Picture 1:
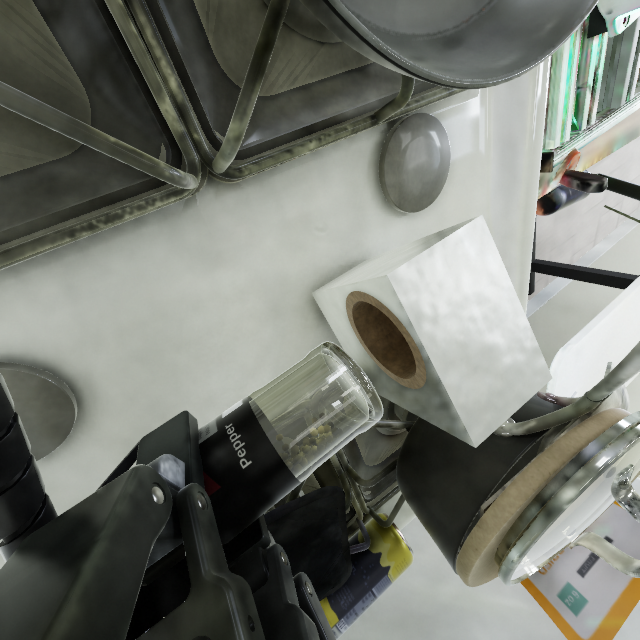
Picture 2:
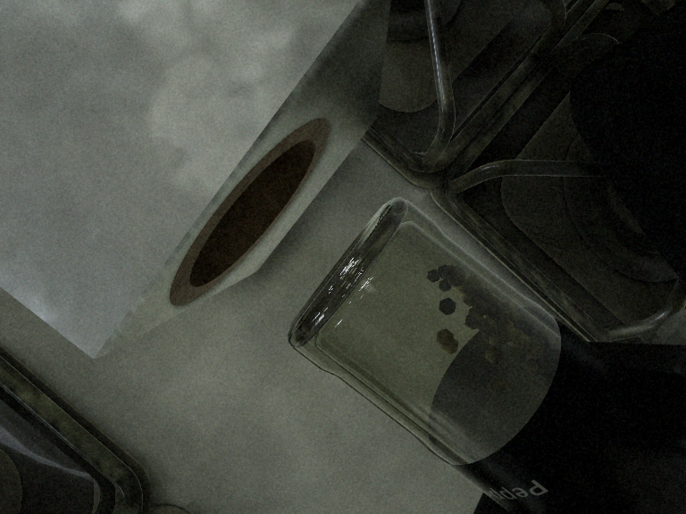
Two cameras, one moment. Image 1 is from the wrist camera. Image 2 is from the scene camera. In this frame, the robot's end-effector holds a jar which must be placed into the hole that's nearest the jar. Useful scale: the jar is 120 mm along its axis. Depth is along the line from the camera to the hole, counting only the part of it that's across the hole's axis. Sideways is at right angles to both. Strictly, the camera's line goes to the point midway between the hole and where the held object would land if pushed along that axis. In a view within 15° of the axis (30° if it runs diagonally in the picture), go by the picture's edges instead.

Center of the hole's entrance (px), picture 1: [380, 340]
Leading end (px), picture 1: [354, 376]
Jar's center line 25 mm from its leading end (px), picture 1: [311, 408]
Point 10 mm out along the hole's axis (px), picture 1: [365, 351]
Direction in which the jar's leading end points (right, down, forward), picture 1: [0.81, -0.54, 0.24]
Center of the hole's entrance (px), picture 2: [257, 215]
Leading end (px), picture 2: [337, 263]
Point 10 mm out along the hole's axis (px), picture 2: [288, 239]
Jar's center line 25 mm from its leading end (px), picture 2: [421, 327]
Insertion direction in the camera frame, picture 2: [-0.78, -0.63, -0.03]
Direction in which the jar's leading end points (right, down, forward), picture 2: [-0.79, -0.61, -0.02]
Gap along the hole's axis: 23.3 mm
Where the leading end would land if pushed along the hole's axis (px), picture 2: [260, 201]
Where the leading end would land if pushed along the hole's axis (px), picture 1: [392, 349]
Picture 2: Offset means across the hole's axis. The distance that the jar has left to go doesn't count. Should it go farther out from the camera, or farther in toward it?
Farther out from the camera, 7.9 mm.
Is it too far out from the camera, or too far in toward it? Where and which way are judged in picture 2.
Too far in toward the camera, 7.9 mm.
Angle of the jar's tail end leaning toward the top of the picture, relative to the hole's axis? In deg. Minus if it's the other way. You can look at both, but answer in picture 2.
1
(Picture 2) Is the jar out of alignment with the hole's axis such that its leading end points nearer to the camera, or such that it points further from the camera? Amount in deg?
0°
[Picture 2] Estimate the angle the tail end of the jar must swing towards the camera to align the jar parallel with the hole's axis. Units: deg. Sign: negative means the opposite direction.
0
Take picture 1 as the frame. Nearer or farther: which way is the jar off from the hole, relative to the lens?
Nearer
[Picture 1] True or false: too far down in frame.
True
